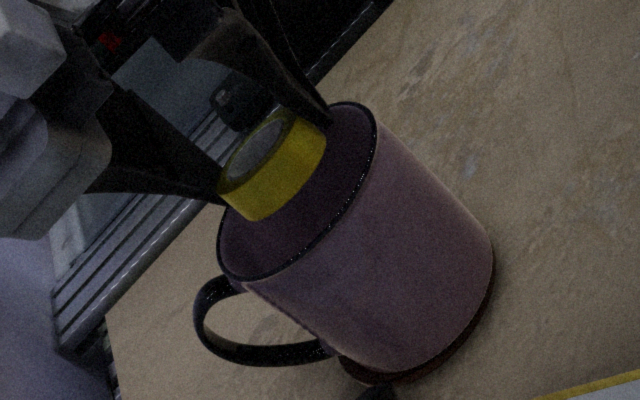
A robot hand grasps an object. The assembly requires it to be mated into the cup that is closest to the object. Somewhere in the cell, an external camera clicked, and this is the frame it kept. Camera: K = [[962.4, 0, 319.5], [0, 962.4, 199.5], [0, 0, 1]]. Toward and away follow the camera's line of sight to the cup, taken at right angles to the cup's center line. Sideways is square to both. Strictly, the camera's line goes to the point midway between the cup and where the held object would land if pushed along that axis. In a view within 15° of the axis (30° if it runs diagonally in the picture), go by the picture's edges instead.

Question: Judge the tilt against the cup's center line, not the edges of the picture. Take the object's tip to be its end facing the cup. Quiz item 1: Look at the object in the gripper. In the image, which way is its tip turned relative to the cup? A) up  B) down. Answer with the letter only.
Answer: B
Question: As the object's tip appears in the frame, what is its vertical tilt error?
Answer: Tip tilted down
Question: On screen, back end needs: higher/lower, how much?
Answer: Lower, 2°
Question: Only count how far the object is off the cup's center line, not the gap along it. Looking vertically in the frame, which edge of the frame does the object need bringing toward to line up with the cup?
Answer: The bottom edge
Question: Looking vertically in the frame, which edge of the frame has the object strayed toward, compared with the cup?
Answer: The top edge
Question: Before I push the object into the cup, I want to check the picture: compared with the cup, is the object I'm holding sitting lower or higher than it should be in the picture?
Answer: higher
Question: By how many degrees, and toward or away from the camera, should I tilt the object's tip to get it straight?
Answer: 7 degrees, away from the camera.
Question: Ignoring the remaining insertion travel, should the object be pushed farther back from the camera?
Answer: No.
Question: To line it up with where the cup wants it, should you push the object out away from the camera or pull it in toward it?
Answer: Pull in
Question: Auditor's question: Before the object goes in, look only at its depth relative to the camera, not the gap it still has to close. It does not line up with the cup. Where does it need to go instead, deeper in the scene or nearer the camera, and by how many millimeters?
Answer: Nearer the camera, 3 mm
